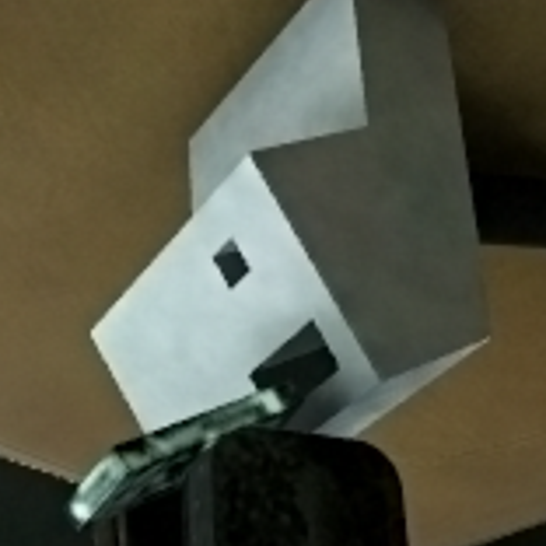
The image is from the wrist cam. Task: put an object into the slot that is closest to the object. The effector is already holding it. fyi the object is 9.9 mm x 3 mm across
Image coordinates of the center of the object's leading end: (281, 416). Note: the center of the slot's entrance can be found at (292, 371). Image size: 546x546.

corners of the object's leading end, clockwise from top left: (291, 379), (307, 401), (273, 451), (258, 430)
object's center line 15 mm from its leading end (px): (169, 461)
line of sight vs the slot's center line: 46.7°
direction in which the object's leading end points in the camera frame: [0.78, -0.33, 0.53]
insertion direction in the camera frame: [0.72, -0.31, 0.62]
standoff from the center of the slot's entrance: 4 mm
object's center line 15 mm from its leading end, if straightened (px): (178, 458)
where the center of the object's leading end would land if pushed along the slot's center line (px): (307, 405)

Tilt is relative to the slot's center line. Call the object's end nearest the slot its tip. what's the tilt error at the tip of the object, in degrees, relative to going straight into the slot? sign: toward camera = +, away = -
+6.3°

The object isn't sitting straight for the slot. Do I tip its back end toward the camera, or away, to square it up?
Toward

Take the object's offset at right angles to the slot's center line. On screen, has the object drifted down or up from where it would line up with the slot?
Down

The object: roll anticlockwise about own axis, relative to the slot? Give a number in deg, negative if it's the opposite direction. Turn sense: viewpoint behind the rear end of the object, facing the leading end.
10.9

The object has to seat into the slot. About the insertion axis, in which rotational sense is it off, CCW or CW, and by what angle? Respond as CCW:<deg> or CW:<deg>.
CCW:10.9

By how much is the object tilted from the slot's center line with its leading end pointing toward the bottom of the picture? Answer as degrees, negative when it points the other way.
0.0

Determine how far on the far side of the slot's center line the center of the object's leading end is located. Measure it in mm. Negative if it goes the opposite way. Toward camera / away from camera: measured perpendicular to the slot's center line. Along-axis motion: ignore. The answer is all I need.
0

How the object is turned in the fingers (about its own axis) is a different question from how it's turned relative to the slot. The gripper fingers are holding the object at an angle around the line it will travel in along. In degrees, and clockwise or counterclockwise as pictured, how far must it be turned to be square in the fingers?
11.4 degrees, clockwise

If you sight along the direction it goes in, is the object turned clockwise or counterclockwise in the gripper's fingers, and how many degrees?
Counterclockwise, 11.4 degrees
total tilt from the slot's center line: 6.3°
